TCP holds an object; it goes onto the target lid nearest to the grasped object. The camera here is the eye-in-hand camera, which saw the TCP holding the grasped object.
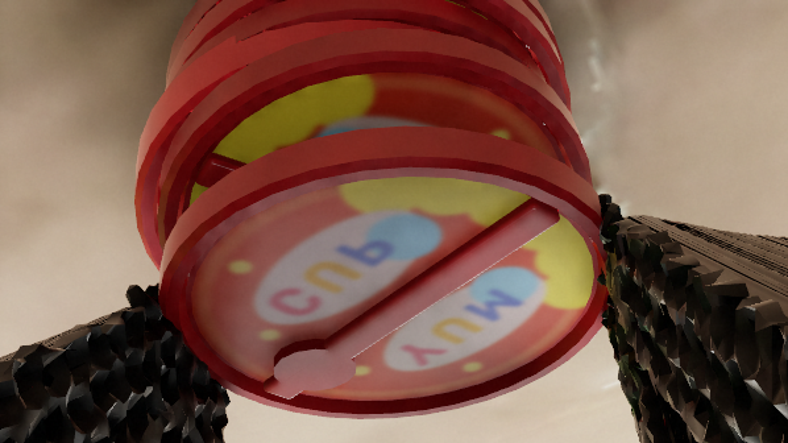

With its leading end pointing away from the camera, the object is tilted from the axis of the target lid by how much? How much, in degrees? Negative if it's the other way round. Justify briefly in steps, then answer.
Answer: If it were straight, the object would be seen about 50° from end-on
It's seen about 55° from end-on
Its tail end leans 55 - 50 = 5° further from the camera, so its leading end points nearer to the camera
Answer: -5
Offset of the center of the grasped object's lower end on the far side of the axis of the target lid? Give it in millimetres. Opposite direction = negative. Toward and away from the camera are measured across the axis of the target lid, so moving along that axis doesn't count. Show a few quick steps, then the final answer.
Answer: Leading end at (396, 281), target lid at (384, 231)
Gap along the axis ≈ 7.8 mm
Pushed straight on, it lands at (388, 231)
Its miss has a component of 0.4 px further from the camera
Scale that way ≈ 5.92 px/mm
Offset = 0.4 / 5.92 = 0.1 mm
Answer: 0.1
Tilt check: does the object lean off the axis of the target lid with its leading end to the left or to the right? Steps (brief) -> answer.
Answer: Leading end at (396, 281)
10 mm back along its center line: (403, 358)
If it were straight, that would be at (407, 352)
The difference has a component of 5.3 px to the left
At about 9.51 px/mm, that's 5.3 / 9.51 = 0.6 mm
Its tail end leans asin(0.6 / 10) = 3° that way, so its leading end points to the right
Answer: right
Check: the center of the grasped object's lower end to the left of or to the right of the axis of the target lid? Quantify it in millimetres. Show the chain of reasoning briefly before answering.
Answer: Leading end at (396, 281), target lid at (384, 231)
Gap along the axis ≈ 7.8 mm
Pushed straight on, it lands at (388, 231)
Its miss has a component of 3.8 px to the right
Scale that way ≈ 8.67 px/mm
Offset = 3.8 / 8.67 = 0.4 mm
Answer: right, 0.4 mm
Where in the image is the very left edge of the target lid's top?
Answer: (163, 265)
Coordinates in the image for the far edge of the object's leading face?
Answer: (414, 388)
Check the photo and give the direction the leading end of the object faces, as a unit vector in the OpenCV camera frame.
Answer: [-0.13, -0.82, 0.56]
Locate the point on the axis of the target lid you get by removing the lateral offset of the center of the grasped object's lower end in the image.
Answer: (392, 281)
